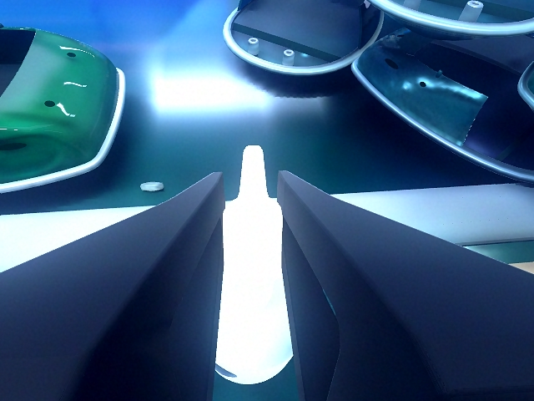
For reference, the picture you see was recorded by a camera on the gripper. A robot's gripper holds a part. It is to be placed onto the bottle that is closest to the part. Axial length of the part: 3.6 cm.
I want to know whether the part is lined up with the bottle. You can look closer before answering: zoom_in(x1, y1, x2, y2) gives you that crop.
zoom_in(120, 110, 390, 380)
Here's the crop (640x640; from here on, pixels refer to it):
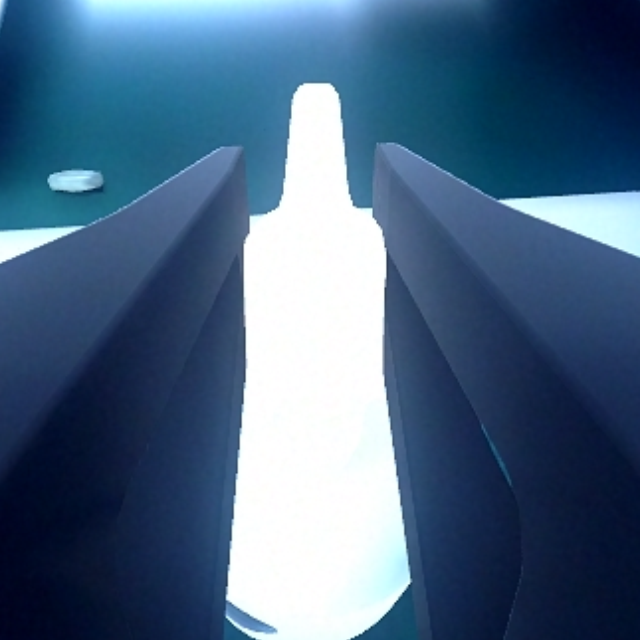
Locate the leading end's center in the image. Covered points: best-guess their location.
[315, 374]
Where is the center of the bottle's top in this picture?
[315, 388]
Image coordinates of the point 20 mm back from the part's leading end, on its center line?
[311, 226]
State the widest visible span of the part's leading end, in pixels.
139 px
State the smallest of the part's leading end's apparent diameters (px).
82 px
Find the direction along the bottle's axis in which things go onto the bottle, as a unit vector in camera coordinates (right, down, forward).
[-0.04, 0.58, 0.81]
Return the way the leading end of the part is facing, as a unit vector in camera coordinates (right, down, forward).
[0.01, 0.92, 0.40]
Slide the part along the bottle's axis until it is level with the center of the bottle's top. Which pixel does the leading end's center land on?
[315, 388]
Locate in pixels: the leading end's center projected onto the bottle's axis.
[315, 373]
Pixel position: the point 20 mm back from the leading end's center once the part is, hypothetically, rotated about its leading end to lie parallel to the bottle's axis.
[317, 293]
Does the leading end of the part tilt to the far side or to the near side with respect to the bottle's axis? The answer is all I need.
Near side
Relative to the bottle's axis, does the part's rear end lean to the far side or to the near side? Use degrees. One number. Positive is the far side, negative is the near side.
31
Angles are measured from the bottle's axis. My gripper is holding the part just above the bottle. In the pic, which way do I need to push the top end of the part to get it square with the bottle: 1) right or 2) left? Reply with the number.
1
